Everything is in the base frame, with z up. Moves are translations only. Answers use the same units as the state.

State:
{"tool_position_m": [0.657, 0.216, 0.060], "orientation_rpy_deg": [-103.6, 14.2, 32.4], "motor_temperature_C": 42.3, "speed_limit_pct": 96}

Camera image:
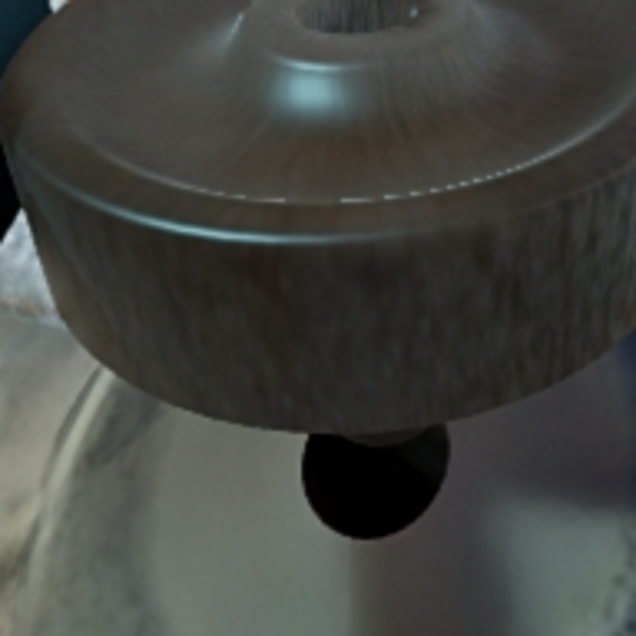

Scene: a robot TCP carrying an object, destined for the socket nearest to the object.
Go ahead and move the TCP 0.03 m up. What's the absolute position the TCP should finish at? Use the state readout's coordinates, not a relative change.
[0.657, 0.216, 0.090]
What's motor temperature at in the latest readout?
42.3 C
